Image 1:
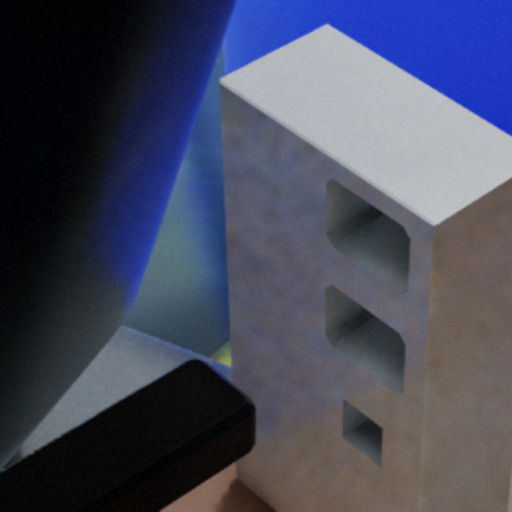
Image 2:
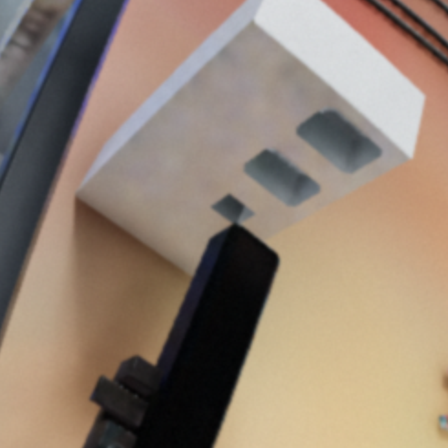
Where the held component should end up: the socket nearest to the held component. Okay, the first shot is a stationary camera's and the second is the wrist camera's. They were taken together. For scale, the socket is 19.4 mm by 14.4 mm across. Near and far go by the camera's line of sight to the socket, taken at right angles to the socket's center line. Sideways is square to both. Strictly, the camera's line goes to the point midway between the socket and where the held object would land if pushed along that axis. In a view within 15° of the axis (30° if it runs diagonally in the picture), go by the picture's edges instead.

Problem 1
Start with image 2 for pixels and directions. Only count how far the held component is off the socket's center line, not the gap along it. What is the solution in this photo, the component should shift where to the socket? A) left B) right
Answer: B

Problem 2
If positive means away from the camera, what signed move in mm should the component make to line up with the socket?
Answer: +4 mm

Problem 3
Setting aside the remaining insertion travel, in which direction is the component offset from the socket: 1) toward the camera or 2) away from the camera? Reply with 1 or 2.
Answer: 1
